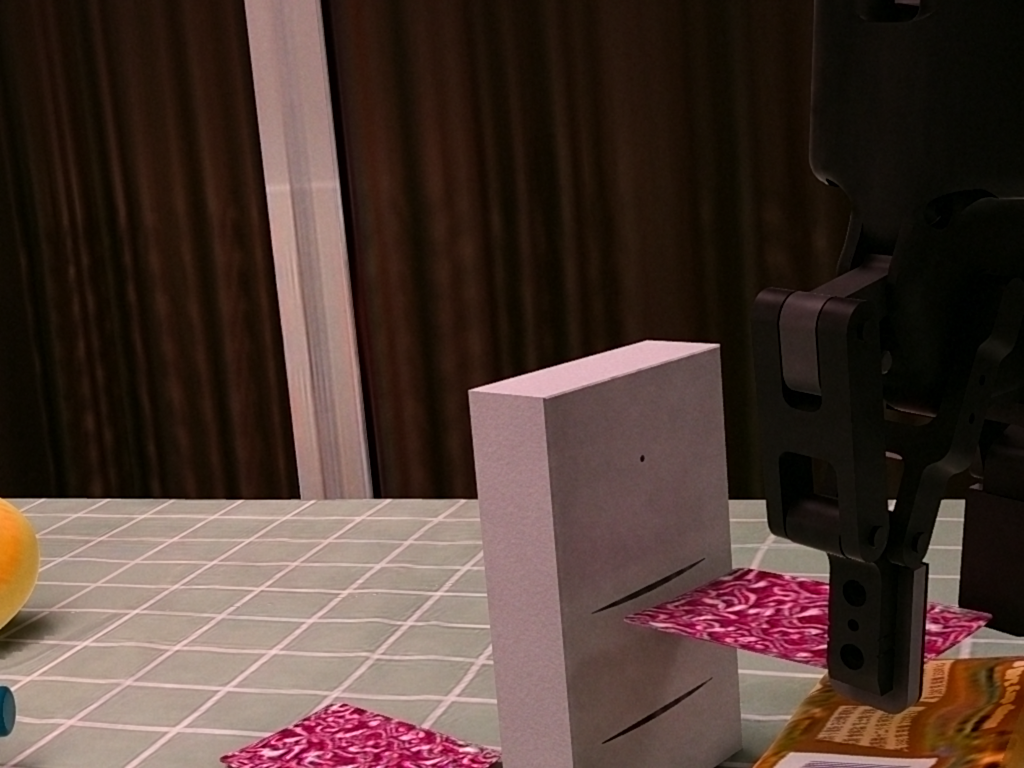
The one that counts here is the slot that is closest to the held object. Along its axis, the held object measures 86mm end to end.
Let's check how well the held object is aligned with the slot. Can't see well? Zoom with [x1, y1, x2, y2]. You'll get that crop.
[460, 218, 1010, 768]
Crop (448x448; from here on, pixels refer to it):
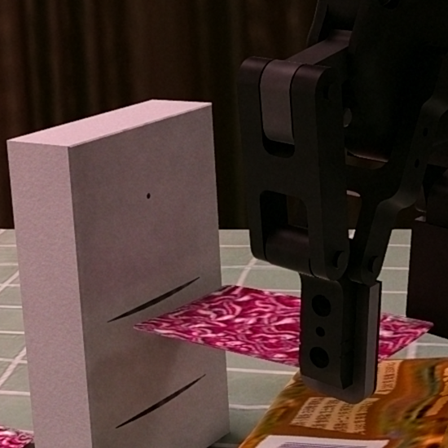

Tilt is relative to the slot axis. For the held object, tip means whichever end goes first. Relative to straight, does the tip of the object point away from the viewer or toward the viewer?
away

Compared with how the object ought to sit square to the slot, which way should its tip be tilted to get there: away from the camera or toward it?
Toward it
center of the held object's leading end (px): (179,306)
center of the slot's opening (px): (155,300)
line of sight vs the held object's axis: 52°
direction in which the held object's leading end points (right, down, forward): [-0.70, -0.06, 0.71]
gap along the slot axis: 11 mm
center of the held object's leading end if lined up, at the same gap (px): (180,305)
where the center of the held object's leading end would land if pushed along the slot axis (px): (155,301)
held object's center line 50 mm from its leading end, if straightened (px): (300,330)
